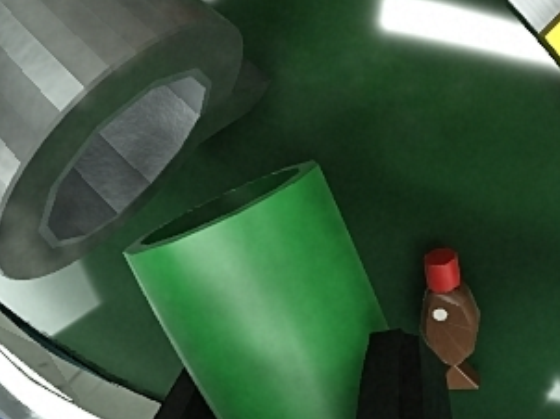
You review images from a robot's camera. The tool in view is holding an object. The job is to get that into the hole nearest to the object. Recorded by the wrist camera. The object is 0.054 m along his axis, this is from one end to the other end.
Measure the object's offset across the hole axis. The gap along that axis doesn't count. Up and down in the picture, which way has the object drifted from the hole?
Up

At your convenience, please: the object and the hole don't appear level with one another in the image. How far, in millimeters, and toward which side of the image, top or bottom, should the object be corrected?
Toward the bottom, 6.7 mm

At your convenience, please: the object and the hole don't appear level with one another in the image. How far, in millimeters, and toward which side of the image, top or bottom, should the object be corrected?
Toward the bottom, 6.7 mm

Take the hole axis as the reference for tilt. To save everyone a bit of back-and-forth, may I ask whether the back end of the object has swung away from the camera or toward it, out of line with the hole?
Away

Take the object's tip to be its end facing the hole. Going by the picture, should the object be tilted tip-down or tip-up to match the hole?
tip-down

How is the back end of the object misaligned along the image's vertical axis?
Tilted down

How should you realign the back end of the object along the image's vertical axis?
Tilt it up
